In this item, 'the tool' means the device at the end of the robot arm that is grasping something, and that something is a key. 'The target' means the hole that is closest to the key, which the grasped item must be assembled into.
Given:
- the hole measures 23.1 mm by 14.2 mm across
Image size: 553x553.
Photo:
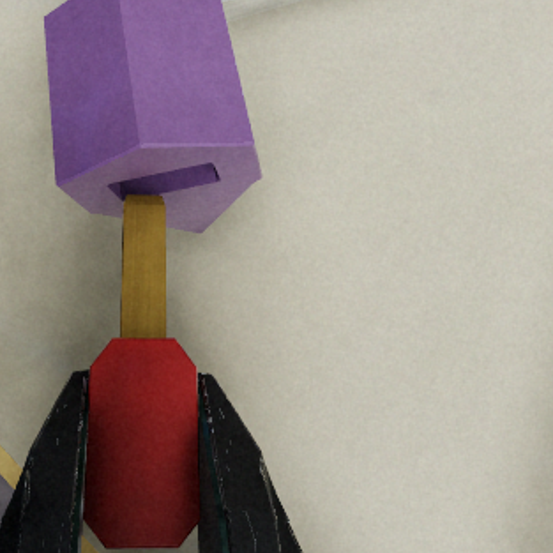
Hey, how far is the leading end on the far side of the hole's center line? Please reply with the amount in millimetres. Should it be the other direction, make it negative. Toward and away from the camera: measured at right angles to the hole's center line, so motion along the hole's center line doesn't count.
-0.6

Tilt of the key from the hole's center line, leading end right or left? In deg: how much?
Right, 8°

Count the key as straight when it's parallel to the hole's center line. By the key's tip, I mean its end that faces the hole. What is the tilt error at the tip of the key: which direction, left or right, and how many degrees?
Right, 8°

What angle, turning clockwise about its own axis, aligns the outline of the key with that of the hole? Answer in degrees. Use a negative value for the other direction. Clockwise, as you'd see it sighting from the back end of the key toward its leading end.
-16

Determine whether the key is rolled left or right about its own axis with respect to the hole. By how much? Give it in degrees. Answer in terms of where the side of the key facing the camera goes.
Right, 16°

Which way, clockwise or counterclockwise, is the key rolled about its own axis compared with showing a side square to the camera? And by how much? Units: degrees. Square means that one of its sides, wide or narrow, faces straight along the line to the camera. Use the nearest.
Clockwise, 2°
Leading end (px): [144, 195]
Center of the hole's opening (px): [165, 182]
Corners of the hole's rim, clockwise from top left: [105, 184], [212, 162], [221, 181], [122, 201]
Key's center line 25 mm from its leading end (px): [143, 320]
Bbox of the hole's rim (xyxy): [105, 162, 221, 201]
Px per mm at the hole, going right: 4.6
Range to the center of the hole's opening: 14.9 cm
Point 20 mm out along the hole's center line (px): [180, 277]
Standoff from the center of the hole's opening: 2.2 mm
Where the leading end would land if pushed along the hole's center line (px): [142, 185]
